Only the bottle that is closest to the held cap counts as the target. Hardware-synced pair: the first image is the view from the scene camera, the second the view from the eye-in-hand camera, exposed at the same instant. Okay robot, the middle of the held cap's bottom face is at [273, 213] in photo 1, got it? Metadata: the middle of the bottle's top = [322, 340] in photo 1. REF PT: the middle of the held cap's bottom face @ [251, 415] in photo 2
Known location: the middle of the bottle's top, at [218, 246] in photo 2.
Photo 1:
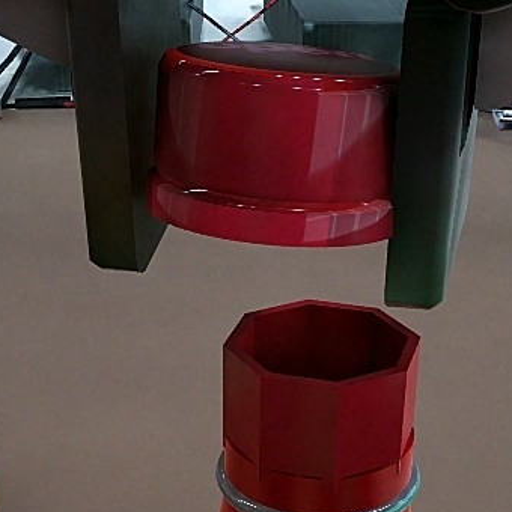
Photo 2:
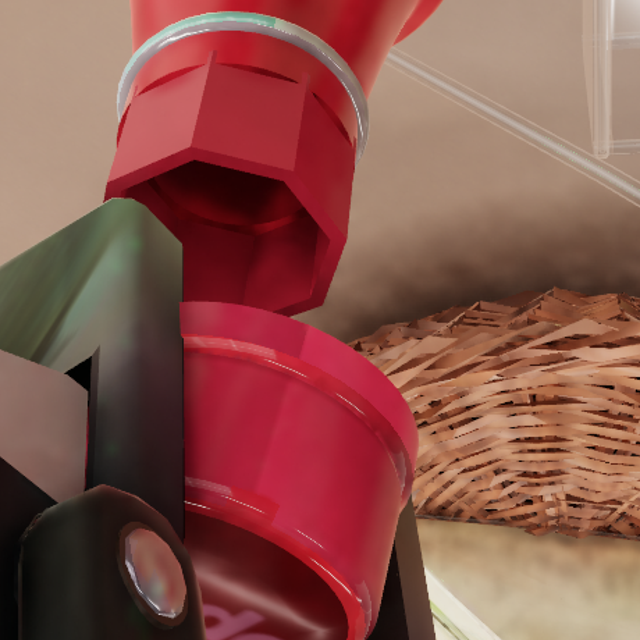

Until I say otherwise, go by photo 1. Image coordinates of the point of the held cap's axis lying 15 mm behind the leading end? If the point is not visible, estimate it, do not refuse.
[285, 79]

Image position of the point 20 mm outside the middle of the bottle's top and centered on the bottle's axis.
[329, 182]

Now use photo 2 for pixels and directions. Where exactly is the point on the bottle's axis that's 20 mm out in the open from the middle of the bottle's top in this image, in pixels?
[184, 415]

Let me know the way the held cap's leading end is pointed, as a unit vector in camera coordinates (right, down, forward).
[0.25, -0.70, 0.68]

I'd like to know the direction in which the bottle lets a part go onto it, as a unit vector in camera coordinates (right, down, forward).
[0.10, -0.68, 0.73]

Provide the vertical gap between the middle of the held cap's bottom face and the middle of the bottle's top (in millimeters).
16.4 mm

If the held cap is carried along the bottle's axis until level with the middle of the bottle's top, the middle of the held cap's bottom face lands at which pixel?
[271, 279]

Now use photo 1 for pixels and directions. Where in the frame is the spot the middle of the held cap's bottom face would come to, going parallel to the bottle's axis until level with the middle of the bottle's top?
[270, 341]

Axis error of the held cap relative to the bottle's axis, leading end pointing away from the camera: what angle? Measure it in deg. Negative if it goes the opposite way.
-8

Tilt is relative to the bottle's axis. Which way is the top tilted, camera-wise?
Away from the camera.

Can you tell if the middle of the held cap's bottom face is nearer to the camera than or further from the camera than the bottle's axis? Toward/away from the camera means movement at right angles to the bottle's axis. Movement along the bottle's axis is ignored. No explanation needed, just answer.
Nearer

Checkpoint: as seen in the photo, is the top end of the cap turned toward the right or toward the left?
right

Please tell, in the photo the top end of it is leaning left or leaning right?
right

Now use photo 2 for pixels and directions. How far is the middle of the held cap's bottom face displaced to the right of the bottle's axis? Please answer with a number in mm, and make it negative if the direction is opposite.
+5.5
